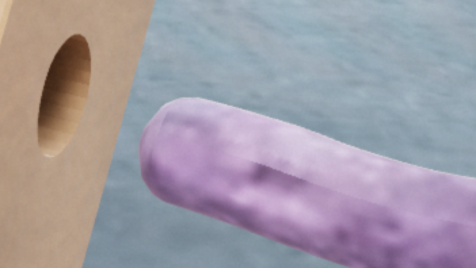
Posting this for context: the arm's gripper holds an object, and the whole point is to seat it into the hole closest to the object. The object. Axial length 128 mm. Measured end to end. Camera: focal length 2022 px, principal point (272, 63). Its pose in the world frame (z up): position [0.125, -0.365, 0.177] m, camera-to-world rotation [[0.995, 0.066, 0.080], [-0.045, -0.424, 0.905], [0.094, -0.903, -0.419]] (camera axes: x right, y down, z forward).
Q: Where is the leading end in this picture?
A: (146, 137)

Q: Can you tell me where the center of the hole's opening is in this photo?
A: (64, 96)

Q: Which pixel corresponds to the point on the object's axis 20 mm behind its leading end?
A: (283, 181)

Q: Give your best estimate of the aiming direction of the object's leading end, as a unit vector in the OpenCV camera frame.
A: [-0.91, -0.28, 0.29]

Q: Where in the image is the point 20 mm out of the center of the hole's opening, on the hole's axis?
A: (202, 129)

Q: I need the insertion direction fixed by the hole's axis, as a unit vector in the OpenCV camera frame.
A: [-0.94, -0.22, 0.26]

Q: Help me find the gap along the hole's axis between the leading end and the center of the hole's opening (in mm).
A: 13 mm

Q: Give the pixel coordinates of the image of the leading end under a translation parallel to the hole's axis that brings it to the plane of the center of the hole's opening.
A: (58, 115)

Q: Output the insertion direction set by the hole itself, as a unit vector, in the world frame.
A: [-0.93, 0.37, 0.00]

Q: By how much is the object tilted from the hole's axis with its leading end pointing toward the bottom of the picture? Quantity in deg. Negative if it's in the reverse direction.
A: -4.0

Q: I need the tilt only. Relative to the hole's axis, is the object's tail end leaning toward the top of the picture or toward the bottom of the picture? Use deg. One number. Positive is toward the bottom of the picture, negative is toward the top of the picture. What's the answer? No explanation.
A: +4.0

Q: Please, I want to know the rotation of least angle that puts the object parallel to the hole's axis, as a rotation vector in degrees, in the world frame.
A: [-1, -2, 4]

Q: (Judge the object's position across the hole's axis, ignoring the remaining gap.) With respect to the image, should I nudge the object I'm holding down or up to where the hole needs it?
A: up

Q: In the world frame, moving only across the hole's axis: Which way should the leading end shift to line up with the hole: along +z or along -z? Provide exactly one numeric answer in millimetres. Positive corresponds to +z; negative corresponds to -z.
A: +2

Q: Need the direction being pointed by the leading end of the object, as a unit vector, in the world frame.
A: [-0.90, 0.42, 0.05]

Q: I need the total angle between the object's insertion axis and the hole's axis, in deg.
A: 4.4 degrees
